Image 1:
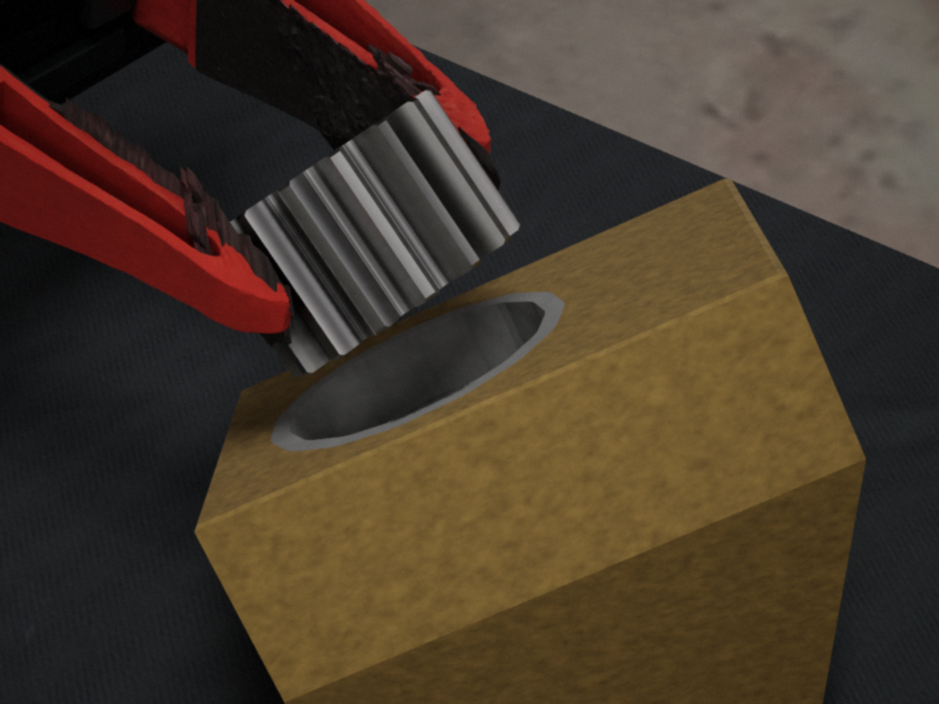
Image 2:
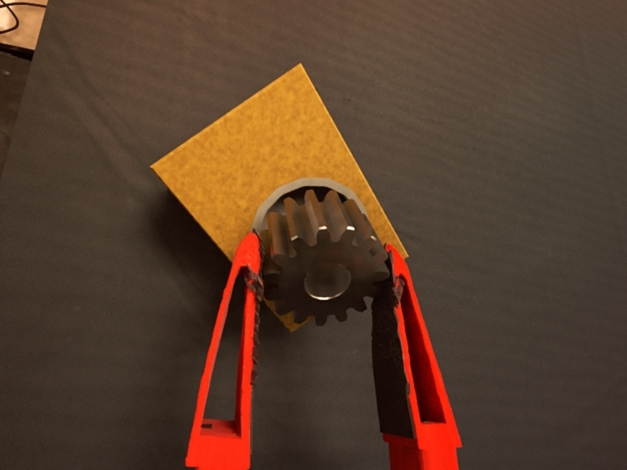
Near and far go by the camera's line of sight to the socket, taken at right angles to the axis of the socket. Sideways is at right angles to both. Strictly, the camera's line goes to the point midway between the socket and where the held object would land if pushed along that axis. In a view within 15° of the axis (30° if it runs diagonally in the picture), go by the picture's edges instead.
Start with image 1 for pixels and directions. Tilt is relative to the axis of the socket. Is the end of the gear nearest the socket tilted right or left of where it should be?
right
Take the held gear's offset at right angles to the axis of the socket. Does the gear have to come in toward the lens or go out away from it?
out
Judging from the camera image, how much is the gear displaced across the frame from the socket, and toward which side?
3 mm toward the right
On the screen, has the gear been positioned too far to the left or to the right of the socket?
It has been positioned too far to the right.
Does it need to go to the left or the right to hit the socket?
left
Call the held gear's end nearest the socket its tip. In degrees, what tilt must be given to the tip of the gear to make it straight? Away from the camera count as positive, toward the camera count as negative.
+9°
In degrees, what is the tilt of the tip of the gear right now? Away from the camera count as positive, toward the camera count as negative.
-9°
